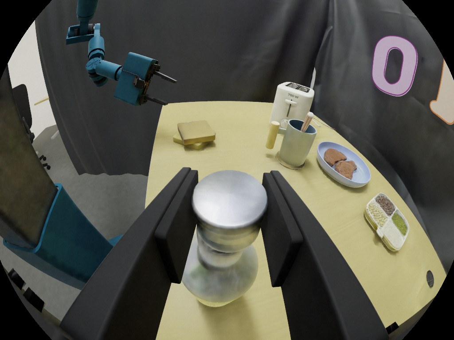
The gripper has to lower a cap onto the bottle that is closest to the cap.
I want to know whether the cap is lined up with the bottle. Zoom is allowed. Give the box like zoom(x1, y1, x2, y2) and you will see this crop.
zoom(160, 160, 280, 280)
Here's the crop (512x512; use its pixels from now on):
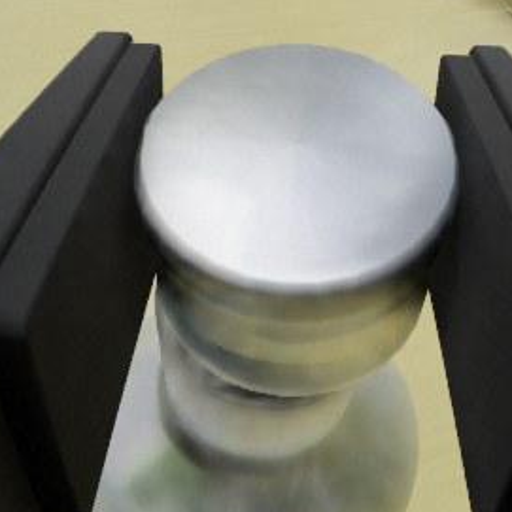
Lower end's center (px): (292, 279)
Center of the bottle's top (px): (269, 299)
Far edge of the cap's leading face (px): (308, 178)
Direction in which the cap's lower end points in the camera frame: [-0.02, 0.76, 0.64]
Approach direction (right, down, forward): [-0.09, 0.75, 0.66]
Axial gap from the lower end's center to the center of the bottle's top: 6.6 mm
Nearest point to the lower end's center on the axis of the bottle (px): (273, 272)
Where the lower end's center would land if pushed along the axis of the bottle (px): (286, 306)

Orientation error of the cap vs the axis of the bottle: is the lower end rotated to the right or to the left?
Right

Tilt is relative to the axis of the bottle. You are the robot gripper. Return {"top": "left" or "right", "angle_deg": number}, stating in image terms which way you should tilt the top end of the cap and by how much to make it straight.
{"top": "right", "angle_deg": 4}

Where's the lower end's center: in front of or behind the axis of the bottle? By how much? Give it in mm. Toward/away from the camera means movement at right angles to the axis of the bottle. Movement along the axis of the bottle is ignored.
0.5 mm in front

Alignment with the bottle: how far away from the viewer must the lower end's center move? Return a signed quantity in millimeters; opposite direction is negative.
0.5

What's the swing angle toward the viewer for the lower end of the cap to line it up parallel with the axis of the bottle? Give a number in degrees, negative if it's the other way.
-1

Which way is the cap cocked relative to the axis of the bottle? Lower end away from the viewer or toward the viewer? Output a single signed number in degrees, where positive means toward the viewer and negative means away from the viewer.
1
